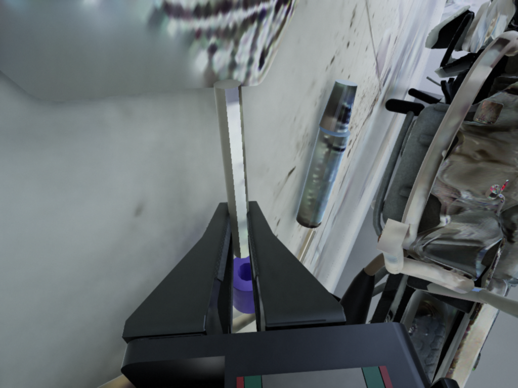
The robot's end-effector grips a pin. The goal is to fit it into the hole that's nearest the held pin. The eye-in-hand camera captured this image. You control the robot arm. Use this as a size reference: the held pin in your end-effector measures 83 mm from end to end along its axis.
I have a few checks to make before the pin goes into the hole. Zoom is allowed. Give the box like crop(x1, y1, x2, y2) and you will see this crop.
crop(190, 200, 300, 310)
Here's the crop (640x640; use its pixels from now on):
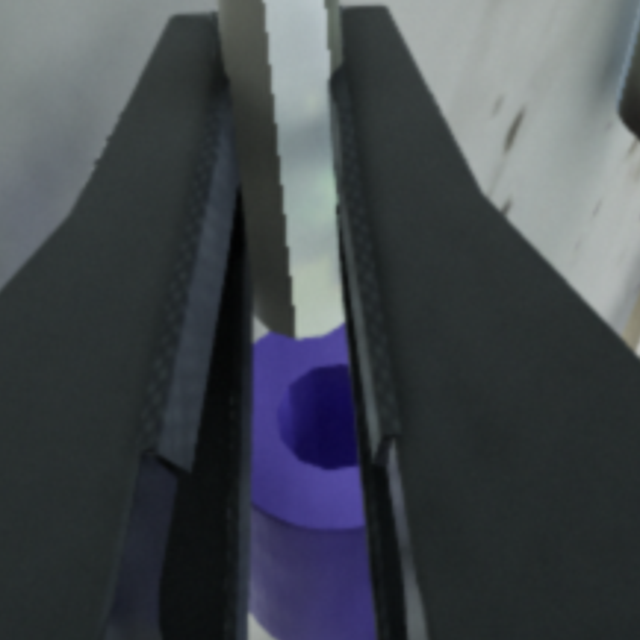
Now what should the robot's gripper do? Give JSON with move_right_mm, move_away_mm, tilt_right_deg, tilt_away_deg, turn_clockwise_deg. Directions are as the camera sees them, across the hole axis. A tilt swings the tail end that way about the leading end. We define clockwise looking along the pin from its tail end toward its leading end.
{"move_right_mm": 2.0, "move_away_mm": -2.5, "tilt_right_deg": 0, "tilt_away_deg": -8, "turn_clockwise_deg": 0}
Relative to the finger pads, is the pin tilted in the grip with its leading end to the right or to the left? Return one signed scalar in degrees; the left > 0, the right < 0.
0
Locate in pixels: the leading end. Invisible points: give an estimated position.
(304, 296)
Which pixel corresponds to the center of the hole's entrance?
(335, 415)
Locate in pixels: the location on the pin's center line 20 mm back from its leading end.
(288, 130)
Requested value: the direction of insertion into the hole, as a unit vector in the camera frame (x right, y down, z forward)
[0.00, 0.69, 0.73]
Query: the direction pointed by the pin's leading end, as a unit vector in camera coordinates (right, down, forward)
[0.03, 0.78, 0.63]
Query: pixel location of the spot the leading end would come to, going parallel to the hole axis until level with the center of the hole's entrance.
(311, 393)
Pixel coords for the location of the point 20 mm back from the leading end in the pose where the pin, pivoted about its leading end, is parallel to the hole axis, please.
(292, 155)
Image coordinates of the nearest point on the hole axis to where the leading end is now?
(329, 319)
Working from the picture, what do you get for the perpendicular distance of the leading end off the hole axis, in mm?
3.2 mm
